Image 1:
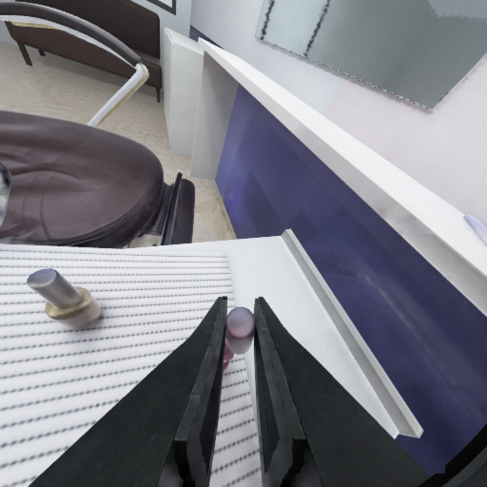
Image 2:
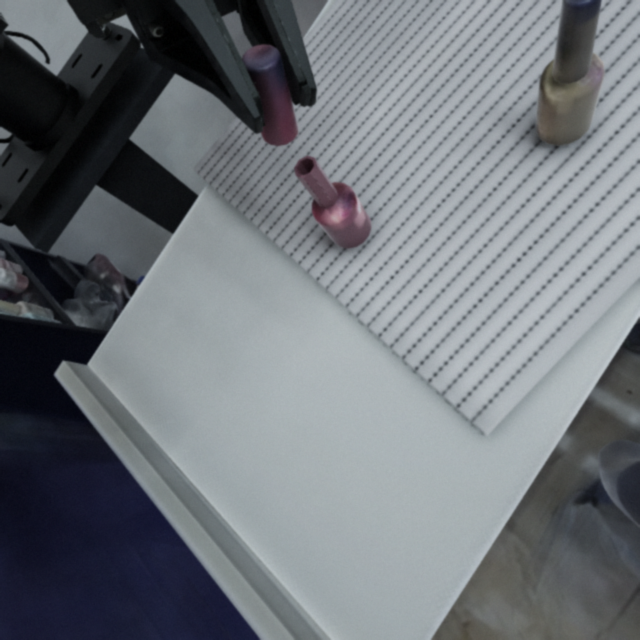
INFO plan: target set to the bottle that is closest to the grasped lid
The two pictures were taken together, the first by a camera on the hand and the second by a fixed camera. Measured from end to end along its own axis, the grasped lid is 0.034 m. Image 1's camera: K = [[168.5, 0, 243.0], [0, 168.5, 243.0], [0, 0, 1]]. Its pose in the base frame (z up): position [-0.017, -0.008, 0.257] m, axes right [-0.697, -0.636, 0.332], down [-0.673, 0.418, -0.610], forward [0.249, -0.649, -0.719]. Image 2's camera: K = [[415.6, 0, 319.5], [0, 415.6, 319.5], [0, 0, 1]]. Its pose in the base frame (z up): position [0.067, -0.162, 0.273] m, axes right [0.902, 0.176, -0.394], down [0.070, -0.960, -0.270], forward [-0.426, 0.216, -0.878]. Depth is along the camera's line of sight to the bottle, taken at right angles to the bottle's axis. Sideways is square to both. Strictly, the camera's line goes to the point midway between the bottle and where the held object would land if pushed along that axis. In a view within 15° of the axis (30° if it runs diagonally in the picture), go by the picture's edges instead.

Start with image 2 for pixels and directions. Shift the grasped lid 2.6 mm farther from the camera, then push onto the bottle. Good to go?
No. Swing the grasped lid's rear end 17 deg left, pivoting on its leading end. Then make that move, and guide it straight on.
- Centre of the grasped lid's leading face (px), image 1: [239, 339]
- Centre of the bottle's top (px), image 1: [227, 350]
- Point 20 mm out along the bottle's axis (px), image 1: [235, 346]
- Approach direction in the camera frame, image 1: [-0.33, 0.61, 0.72]
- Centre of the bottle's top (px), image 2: [305, 166]
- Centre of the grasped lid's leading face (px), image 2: [280, 133]
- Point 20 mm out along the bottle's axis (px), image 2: [286, 140]
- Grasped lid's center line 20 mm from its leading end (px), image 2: [269, 90]
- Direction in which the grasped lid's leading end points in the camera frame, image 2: [0.13, 0.41, 0.90]
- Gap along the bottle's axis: 27.2 mm
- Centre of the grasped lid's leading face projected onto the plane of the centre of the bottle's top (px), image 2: [307, 170]
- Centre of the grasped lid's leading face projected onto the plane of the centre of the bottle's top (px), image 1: [227, 346]
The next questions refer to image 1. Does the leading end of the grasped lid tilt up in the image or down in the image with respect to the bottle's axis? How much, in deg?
10 deg down
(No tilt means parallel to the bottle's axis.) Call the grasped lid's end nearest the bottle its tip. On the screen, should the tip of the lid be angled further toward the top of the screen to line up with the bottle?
Yes
